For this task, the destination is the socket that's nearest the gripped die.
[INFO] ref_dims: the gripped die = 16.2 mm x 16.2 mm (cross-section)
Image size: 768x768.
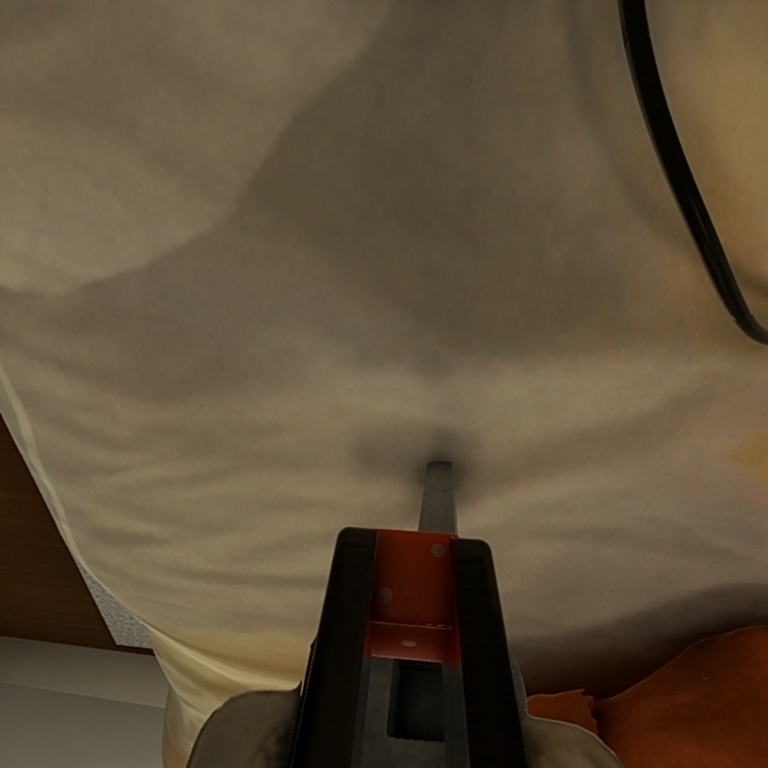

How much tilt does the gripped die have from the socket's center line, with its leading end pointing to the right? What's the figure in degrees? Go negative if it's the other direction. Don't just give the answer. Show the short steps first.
Leading end at (409, 614)
10 mm back along its center line: (411, 589)
If it were straight, that would be at (401, 583)
The difference has a component of 8.3 px to the right
At about 5.8 px/mm, that's 8.3 / 5.8 = 1.4 mm
Its rear end leans asin(1.4 / 10) = 8° that way, so its leading end points to the left
So: -8

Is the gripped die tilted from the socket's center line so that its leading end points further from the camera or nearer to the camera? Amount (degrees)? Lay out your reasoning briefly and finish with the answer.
Leading end at (409, 614)
10 mm back along its center line: (411, 589)
If it were straight, that would be at (401, 583)
The difference has a component of 7.8 px nearer to the camera
At about 5.26 px/mm, that's 7.8 / 5.26 = 1.5 mm
Its rear end leans asin(1.5 / 10) = 9° that way, so its leading end points further from the camera
So: further, 9 degrees

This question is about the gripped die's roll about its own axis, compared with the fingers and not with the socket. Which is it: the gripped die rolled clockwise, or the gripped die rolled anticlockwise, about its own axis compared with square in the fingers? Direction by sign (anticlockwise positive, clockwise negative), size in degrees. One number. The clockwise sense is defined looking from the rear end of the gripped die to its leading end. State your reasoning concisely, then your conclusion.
Across its leading end, its midline runs from (366, 610) to (453, 618)
Square in the fingers, that would run from (366, 611) to (453, 617)
So it's rolled about 0°
So: 0
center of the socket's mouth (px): (428, 693)
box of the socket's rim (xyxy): [385, 651, 469, 744]
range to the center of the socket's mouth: 12.9 cm
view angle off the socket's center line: 23 degrees
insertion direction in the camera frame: [0.18, 0.81, 0.56]
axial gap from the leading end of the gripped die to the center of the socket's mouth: 33.0 mm
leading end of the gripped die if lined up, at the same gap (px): (406, 615)
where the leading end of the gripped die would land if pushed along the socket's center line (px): (431, 693)
